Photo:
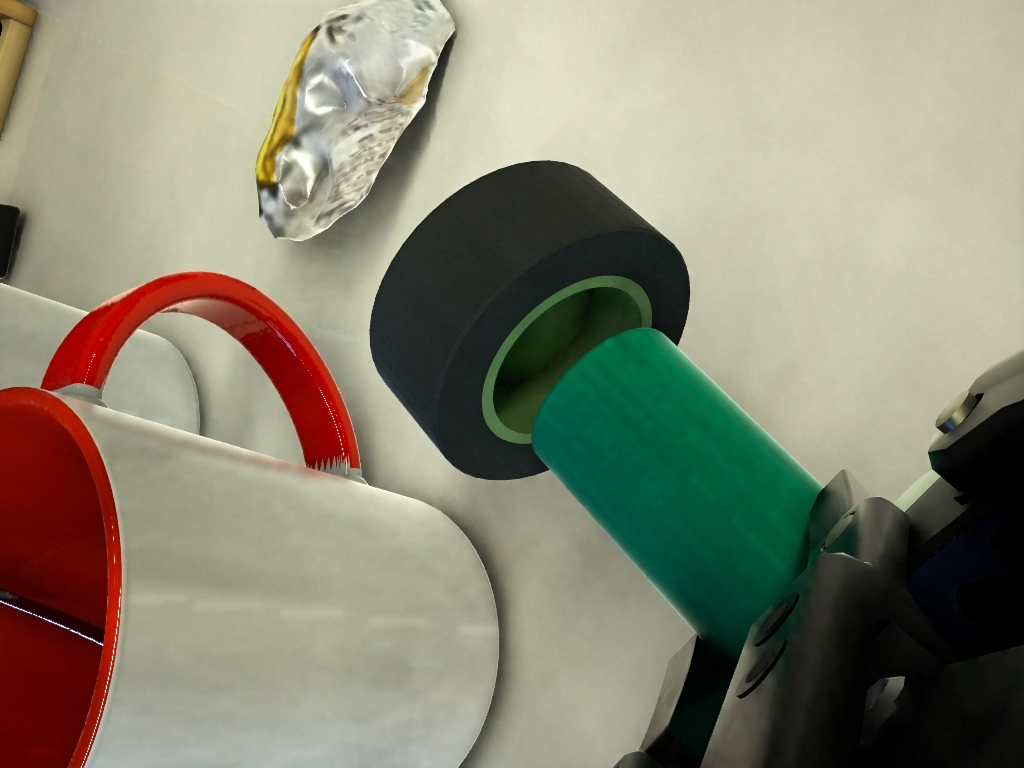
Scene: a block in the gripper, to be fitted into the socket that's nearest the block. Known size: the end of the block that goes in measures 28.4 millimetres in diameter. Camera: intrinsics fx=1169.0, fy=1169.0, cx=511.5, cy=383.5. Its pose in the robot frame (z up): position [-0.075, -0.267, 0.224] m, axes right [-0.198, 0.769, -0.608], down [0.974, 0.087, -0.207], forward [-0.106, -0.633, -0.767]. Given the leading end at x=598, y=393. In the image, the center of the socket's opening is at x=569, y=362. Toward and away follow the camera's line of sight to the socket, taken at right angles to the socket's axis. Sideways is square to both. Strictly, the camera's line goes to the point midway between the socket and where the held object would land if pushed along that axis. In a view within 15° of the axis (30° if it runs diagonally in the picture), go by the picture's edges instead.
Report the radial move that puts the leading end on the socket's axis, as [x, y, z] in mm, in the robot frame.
[-1.4, 0.9, 5.9]
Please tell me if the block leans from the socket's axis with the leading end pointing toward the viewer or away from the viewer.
toward
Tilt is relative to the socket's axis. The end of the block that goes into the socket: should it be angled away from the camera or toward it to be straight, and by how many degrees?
Away from the camera, 7°
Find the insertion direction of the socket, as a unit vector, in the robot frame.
[-0.54, -0.84, 0.00]
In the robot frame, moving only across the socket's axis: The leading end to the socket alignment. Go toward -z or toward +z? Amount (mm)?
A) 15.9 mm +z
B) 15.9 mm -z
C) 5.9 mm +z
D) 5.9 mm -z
C
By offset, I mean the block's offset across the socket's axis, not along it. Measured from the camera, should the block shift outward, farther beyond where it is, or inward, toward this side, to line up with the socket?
Inward
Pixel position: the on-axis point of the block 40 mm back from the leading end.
x=769, y=571
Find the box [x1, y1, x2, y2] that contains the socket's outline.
[493, 286, 641, 433]
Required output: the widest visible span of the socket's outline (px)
181 px
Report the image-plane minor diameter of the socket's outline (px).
104 px
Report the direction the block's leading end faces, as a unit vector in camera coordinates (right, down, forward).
[-0.59, -0.65, 0.49]
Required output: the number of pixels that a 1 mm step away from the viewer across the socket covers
3.6
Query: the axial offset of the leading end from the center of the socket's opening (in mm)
4.0 mm
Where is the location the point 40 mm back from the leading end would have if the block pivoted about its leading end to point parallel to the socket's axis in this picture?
x=763, y=561
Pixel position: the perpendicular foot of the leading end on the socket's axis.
x=583, y=377
